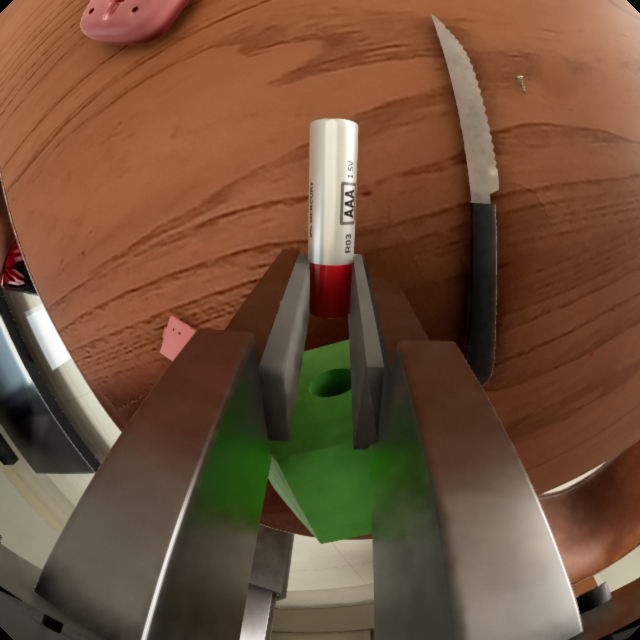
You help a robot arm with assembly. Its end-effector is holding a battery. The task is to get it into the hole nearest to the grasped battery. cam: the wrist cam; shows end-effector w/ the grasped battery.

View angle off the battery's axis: 68°
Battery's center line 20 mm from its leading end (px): (331, 231)
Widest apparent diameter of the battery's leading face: 42 px
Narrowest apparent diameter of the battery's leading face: 16 px

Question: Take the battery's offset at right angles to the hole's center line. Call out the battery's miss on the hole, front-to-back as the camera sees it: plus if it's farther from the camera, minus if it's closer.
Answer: +2.1 mm
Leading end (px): (328, 315)

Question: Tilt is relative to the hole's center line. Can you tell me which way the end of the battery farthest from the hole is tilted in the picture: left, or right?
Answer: Right

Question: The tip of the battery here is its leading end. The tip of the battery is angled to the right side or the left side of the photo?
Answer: It is angled to the left side.

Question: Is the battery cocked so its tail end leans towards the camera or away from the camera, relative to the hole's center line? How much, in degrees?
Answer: Towards, 5°
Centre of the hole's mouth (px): (333, 381)
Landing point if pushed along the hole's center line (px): (344, 374)
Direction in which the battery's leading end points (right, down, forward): [-0.02, 0.92, 0.40]
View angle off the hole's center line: 60°
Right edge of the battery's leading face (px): (349, 314)

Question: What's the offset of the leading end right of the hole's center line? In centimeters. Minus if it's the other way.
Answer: 0.32

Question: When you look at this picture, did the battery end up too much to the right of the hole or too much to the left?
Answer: right
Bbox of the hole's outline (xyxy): [308, 368, 358, 396]
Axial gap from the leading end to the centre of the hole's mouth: 1.69 cm
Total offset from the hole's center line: 0.38 cm
